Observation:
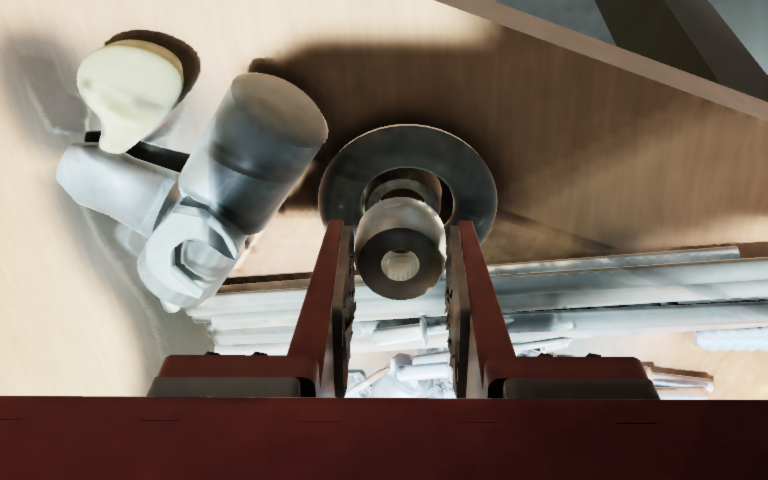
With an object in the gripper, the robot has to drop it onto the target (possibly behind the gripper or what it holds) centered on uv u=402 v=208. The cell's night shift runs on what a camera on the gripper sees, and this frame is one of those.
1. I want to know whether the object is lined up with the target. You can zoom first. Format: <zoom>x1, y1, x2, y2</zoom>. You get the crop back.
<zoom>260, 90, 520, 350</zoom>
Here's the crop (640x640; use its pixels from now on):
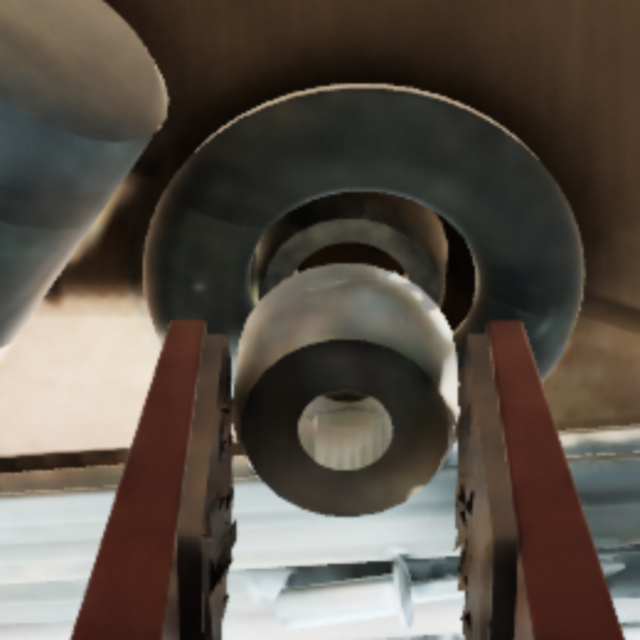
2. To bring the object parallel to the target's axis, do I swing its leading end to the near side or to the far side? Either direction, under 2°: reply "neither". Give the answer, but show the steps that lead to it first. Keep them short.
Leading end at [346, 360]
10 mm back along its center line: [345, 409]
If it were straight, that would be at [345, 420]
The difference has a component of 10.2 px to the near side
At about 7.94 px/mm, that's 10.2 / 7.94 = 1.3 mm
Its back end leans asin(1.3 / 10) = 7° that way, so its leading end points to the far side
So: near side
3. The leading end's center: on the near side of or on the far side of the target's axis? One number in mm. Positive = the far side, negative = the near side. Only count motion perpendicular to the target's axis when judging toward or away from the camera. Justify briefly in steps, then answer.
Leading end at [346, 360], target at [350, 292]
Gap along the axis ≈ 25.6 mm
Pushed straight on, it lands at [350, 227]
Its miss has a component of 65.1 px to the near side
Scale that way ≈ 7.26 px/mm
Offset = 65.1 / 7.26 = 9.0 mm
So: -9.0
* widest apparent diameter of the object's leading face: 218 px
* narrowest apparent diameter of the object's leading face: 190 px
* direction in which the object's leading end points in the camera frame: [0.03, -0.49, 0.87]
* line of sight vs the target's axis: 34°
